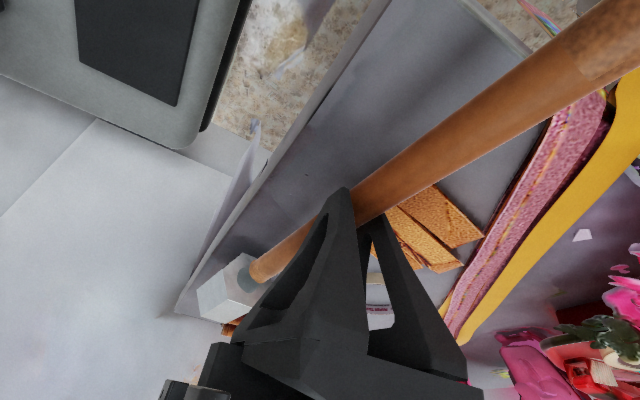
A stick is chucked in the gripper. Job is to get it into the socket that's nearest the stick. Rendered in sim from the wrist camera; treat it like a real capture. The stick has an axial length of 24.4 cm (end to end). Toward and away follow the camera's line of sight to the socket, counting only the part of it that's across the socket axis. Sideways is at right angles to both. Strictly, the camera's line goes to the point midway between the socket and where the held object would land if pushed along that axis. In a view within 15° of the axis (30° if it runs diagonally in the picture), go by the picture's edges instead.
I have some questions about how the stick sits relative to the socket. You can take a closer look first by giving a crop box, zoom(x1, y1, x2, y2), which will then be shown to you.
zoom(210, 220, 320, 330)
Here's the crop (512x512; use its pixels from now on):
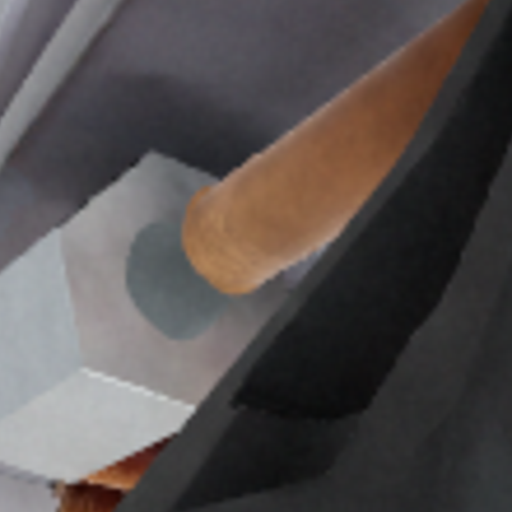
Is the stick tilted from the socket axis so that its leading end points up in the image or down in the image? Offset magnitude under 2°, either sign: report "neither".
neither
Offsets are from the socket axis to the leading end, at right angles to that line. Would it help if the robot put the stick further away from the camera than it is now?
No
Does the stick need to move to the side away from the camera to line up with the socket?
No
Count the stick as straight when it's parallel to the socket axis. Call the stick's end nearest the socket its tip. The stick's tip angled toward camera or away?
away
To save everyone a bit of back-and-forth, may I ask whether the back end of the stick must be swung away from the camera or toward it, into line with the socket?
Away
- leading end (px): [232, 238]
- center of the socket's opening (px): [180, 277]
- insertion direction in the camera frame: [-0.59, 0.46, 0.66]
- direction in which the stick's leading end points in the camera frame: [-0.52, 0.42, 0.74]
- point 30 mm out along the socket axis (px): [263, 223]
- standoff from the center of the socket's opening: 0.60 cm
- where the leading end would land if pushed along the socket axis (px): [217, 248]
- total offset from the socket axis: 0.88 cm
